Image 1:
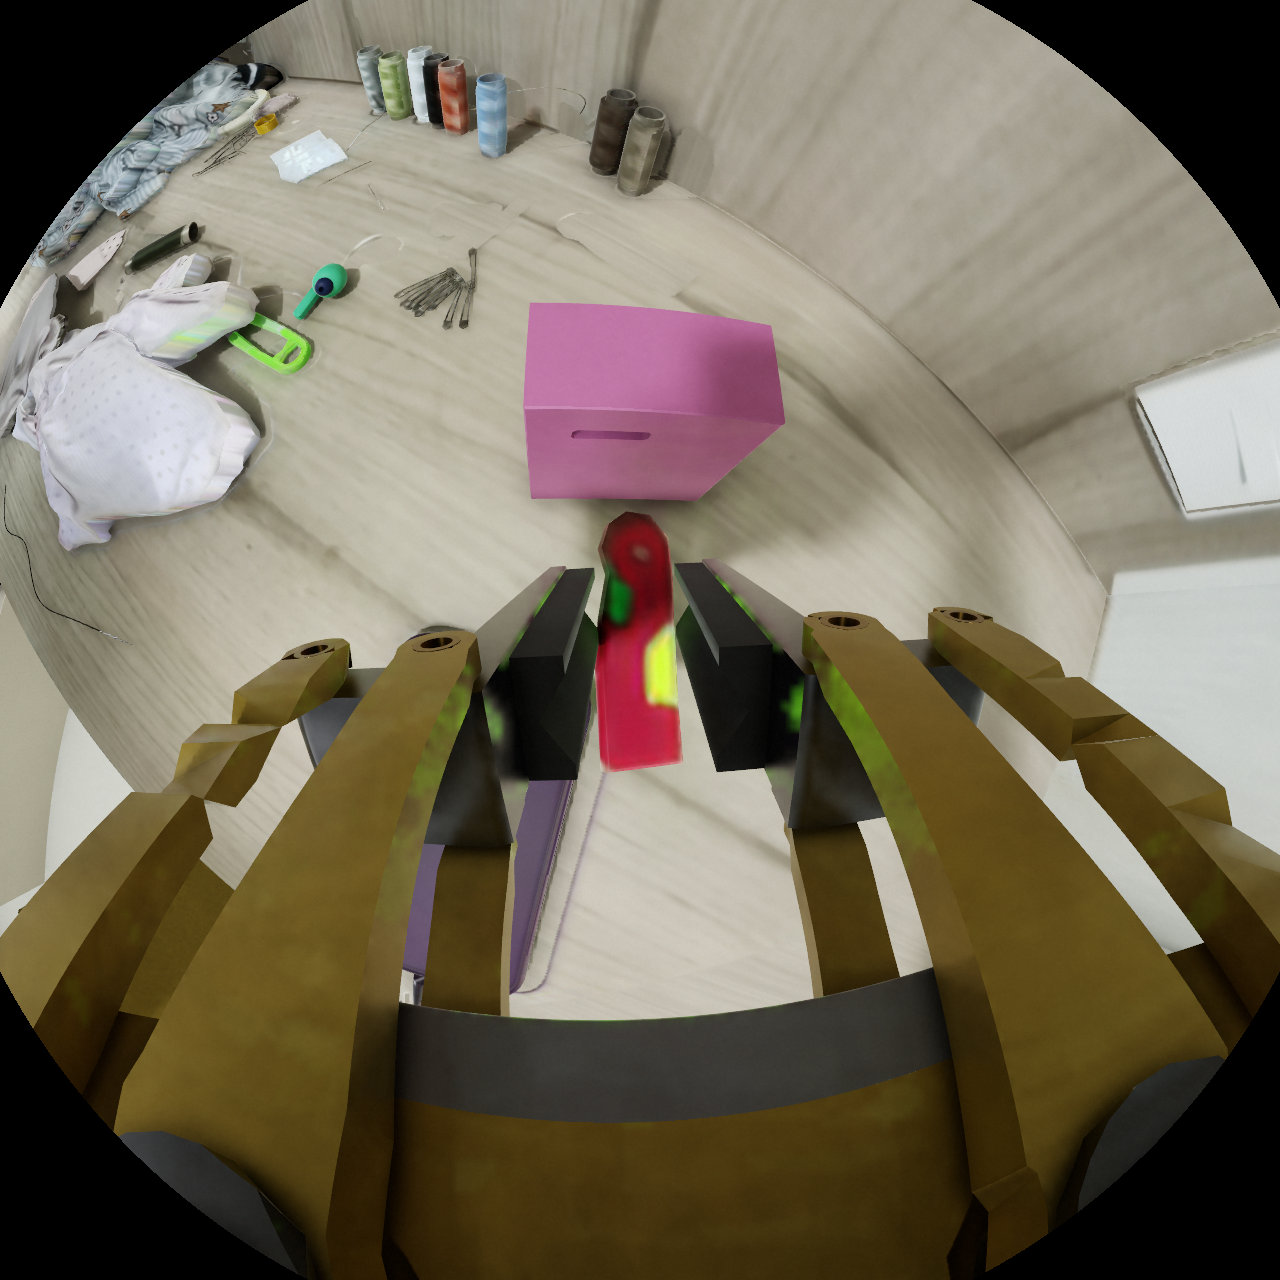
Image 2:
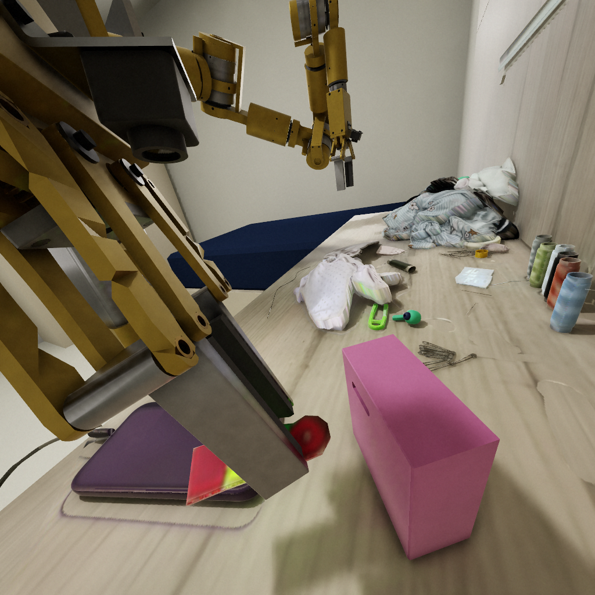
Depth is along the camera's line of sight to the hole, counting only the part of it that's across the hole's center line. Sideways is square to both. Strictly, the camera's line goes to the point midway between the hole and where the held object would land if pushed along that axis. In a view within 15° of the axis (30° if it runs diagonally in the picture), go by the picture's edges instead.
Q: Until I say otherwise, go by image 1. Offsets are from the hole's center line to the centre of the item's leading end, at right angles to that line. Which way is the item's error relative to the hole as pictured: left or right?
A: Right
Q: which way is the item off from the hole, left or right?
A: right
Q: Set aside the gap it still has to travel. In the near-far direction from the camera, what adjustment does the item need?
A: Move it nearer the camera.
